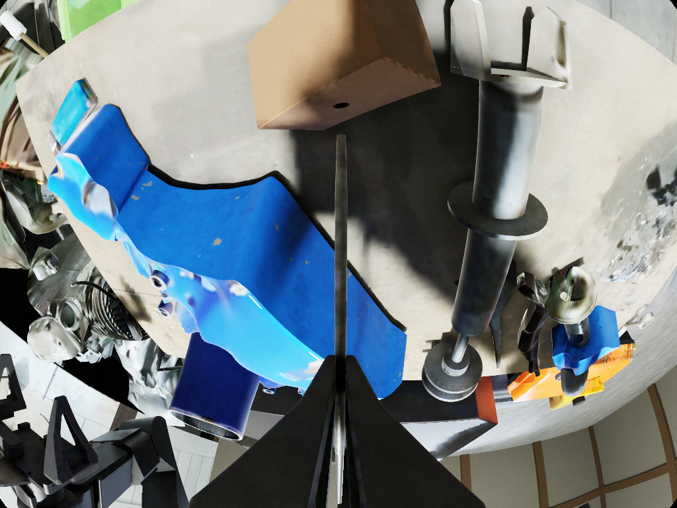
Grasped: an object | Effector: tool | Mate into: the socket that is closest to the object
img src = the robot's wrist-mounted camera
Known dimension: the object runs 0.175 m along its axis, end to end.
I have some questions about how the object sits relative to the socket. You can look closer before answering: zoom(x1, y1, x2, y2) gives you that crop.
zoom(250, 70, 410, 230)
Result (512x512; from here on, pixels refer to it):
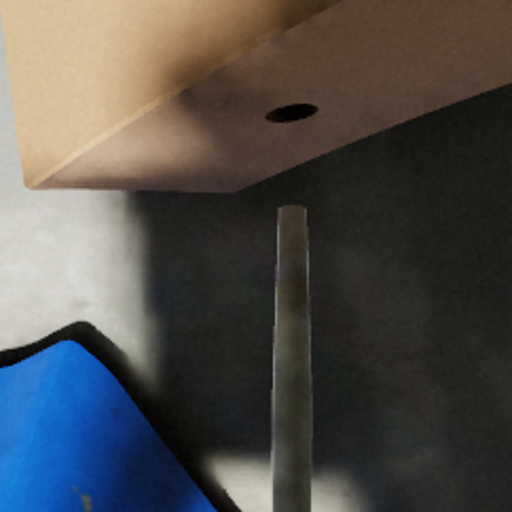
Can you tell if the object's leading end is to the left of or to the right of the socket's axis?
Left
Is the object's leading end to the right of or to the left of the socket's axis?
Left
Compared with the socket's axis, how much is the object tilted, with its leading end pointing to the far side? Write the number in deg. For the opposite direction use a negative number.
+5
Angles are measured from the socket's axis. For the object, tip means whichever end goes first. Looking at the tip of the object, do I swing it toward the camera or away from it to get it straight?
Toward
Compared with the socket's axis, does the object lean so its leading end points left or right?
Right
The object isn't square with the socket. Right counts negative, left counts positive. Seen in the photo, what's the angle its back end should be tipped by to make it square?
-10°
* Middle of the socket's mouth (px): (291, 113)
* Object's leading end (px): (292, 208)
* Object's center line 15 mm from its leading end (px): (292, 342)
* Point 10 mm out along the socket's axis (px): (307, 196)
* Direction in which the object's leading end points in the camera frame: [0.00, -0.99, -0.11]
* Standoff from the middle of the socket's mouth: 11.2 mm
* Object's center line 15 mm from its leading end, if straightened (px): (316, 341)
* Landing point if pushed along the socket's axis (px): (274, 115)
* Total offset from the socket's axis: 1.9 mm
